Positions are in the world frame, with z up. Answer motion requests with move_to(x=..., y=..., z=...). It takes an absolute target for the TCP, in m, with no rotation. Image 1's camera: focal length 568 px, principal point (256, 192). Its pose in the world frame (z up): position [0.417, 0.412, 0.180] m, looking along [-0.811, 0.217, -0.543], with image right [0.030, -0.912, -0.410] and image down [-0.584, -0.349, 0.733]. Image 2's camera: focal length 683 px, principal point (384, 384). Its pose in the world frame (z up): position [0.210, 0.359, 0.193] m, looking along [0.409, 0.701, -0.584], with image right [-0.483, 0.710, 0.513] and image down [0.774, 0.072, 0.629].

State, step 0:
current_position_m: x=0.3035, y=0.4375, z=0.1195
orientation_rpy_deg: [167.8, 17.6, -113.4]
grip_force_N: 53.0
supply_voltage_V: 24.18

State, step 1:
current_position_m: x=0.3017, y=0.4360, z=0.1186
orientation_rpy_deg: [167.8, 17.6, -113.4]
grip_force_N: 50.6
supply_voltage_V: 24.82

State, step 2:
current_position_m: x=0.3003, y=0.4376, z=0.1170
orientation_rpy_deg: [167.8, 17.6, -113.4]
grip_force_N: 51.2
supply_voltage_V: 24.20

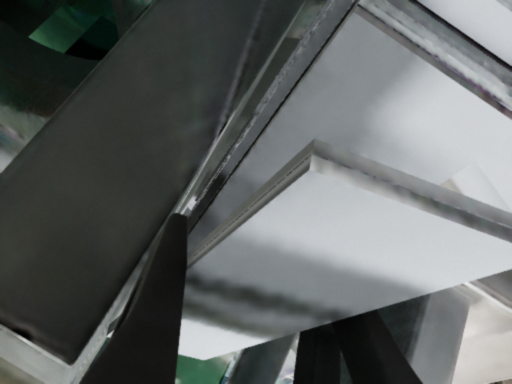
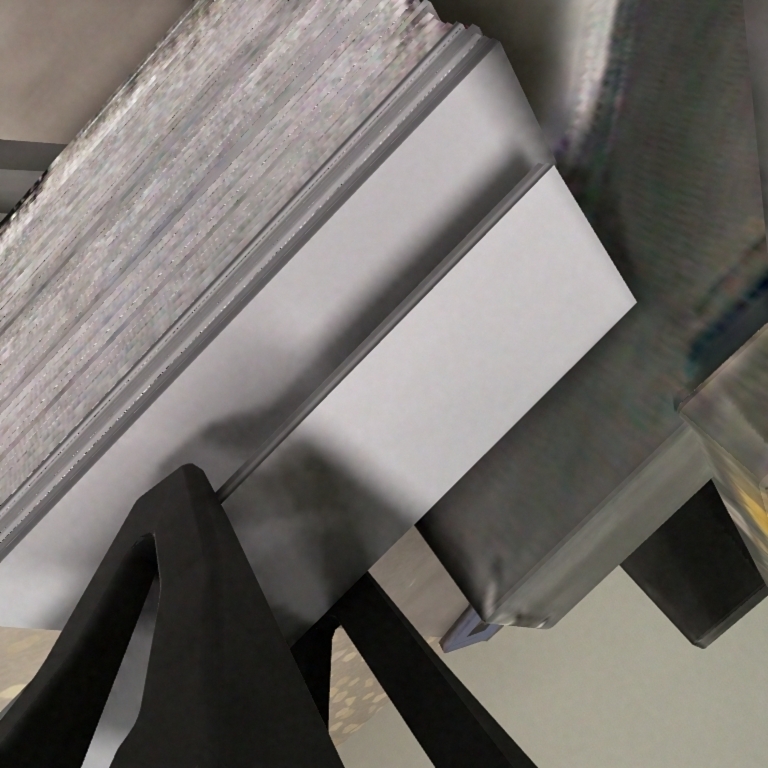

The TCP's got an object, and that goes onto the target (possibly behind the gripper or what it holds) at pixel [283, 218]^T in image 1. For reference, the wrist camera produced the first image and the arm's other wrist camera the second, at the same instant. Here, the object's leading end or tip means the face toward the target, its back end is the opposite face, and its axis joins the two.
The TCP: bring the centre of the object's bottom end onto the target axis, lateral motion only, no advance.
move_to(x=0.2972, y=0.4357, z=0.1170)

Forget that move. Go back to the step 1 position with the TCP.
move_to(x=0.3017, y=0.4360, z=0.1186)
